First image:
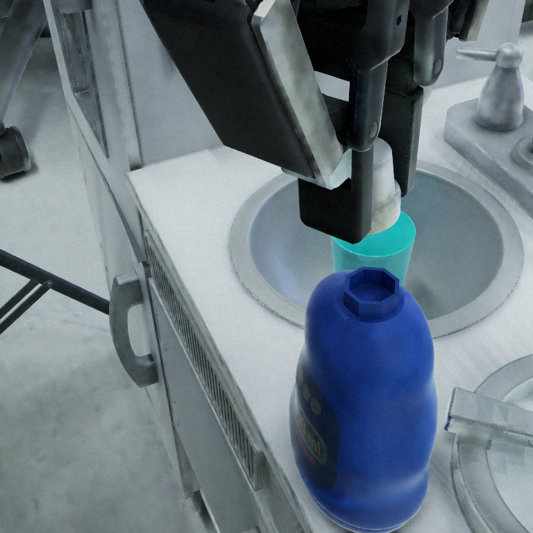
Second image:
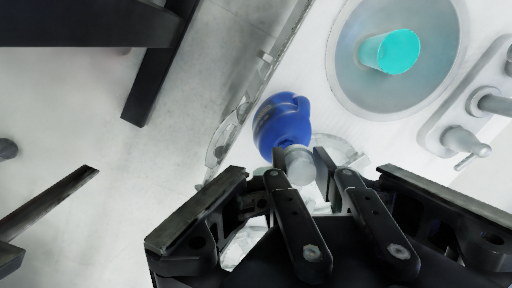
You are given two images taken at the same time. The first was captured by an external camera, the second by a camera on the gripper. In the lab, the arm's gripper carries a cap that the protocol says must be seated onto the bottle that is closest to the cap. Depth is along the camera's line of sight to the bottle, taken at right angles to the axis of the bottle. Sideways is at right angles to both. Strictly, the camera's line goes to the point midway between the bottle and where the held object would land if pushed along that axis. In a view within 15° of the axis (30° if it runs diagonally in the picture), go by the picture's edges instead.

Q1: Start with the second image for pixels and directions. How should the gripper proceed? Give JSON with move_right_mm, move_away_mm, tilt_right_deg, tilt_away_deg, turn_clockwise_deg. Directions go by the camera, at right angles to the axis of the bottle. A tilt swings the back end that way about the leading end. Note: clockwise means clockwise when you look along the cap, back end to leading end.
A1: {"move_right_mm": -3.6, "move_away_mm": 5.5, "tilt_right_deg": 0, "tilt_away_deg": 4, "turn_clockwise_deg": 0}
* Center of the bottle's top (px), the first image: (372, 284)
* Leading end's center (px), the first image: (361, 212)
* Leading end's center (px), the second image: (296, 159)
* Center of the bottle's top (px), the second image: (288, 152)
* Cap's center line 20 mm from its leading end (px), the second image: (301, 171)
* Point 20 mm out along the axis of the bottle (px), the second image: (292, 163)
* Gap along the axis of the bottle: 27.6 mm
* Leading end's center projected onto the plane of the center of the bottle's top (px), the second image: (290, 145)
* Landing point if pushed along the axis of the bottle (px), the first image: (357, 275)

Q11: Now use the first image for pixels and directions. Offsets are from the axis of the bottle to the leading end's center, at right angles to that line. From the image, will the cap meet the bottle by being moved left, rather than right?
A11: No

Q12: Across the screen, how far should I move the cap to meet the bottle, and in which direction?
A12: 5.1 mm to the right

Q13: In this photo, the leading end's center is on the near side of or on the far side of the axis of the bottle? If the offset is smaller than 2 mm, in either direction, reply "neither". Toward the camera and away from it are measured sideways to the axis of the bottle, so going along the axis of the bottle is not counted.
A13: Far side
